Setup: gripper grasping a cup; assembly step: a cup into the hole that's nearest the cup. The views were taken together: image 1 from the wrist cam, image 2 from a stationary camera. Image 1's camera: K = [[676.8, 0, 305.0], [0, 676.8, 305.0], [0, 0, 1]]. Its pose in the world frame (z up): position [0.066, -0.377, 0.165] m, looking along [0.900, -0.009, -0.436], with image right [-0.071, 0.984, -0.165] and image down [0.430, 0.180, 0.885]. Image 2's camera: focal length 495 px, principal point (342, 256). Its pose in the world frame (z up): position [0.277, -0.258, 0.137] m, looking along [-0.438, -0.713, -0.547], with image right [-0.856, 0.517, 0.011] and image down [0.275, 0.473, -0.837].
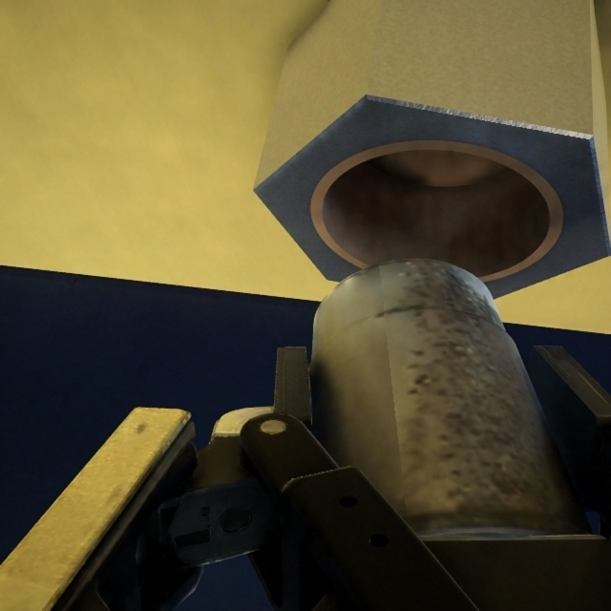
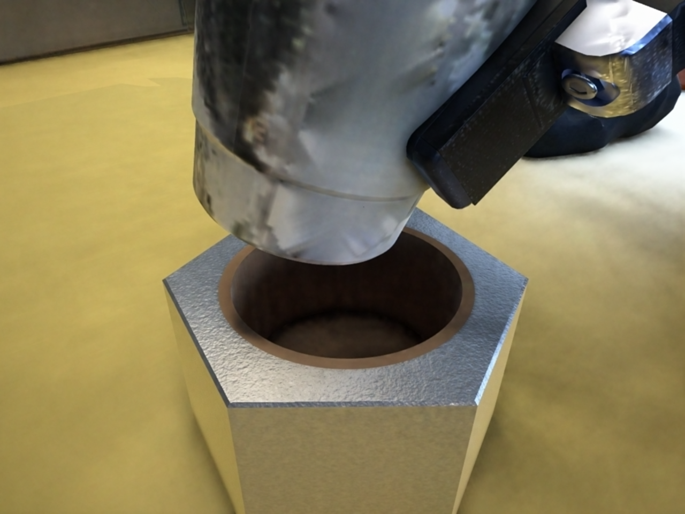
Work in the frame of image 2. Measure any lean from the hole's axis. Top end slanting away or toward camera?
toward
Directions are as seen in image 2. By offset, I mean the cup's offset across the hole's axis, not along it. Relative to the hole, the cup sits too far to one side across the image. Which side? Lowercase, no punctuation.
left
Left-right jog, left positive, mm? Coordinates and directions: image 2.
-12.0 mm
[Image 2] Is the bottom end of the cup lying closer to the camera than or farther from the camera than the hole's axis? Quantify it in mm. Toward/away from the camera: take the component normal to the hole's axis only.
closer, 2.9 mm
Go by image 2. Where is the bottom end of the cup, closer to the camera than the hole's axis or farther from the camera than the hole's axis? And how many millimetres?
closer, 2.9 mm
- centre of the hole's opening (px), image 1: (431, 224)
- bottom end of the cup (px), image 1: (402, 317)
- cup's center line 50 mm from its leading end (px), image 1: (427, 491)
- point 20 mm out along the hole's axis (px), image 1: (425, 289)
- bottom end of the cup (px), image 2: (298, 205)
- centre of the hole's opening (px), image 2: (347, 277)
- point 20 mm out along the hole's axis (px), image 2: (348, 211)
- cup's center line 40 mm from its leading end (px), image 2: (351, 31)
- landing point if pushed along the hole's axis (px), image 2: (302, 284)
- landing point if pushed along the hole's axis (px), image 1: (410, 244)
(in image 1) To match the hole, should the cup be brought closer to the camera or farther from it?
Closer
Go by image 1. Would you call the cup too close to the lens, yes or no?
No
